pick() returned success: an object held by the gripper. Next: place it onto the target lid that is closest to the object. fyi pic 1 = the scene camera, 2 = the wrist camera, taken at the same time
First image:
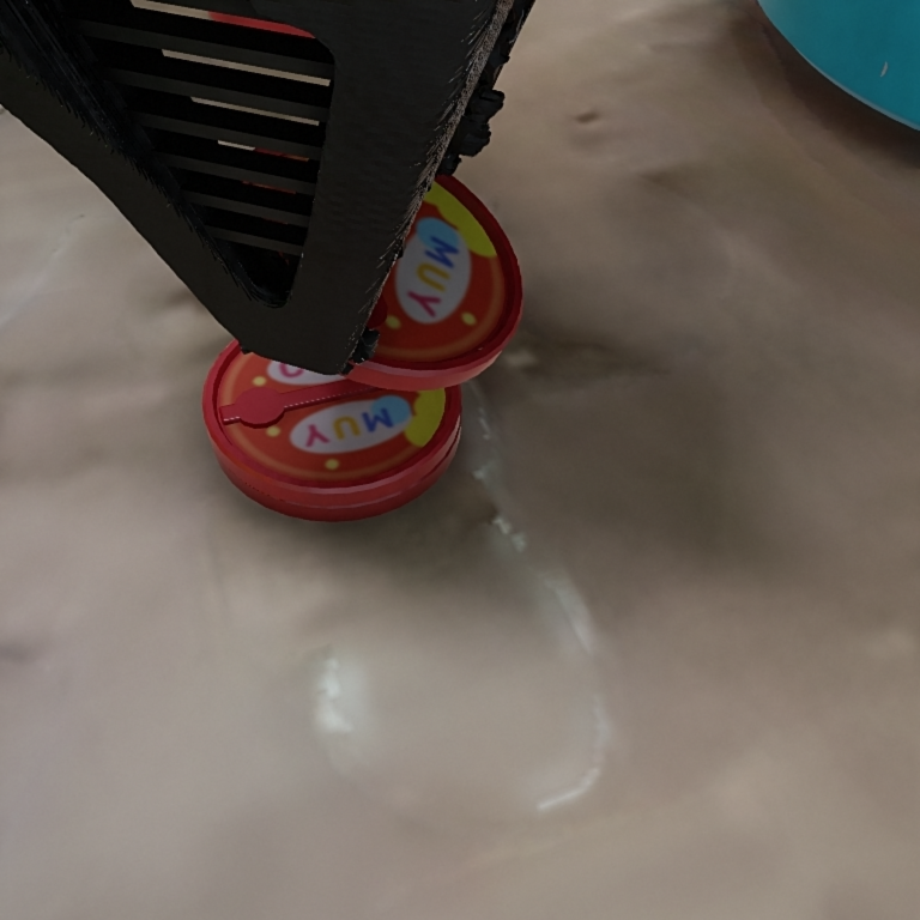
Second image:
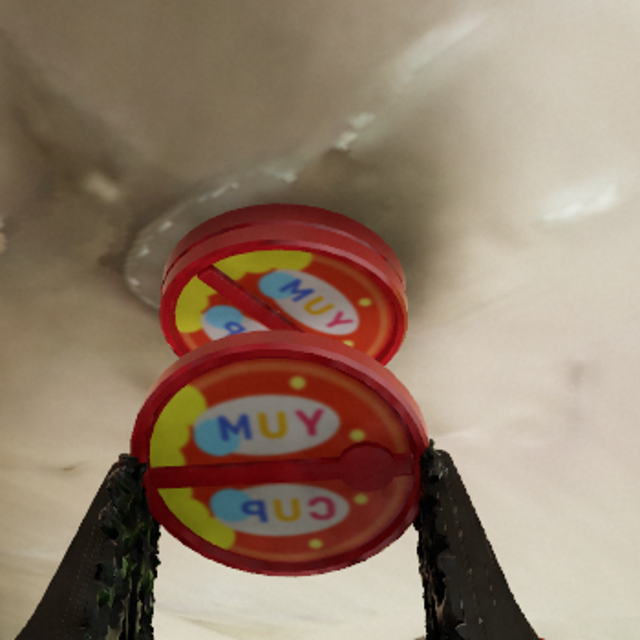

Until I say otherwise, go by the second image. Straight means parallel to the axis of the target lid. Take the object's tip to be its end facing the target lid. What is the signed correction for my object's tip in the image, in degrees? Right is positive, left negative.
-2°

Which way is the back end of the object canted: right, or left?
It's canted left.

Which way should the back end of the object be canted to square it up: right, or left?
It should be canted right.

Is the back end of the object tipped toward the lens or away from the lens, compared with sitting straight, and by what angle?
Toward the lens, 21°

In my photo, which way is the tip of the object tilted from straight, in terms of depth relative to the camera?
Away from the camera

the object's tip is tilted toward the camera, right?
no

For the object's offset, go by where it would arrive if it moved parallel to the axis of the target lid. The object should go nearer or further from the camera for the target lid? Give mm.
Further, 9.6 mm.

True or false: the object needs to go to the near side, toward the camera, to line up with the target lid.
False

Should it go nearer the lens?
No

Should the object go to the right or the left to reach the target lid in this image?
The left
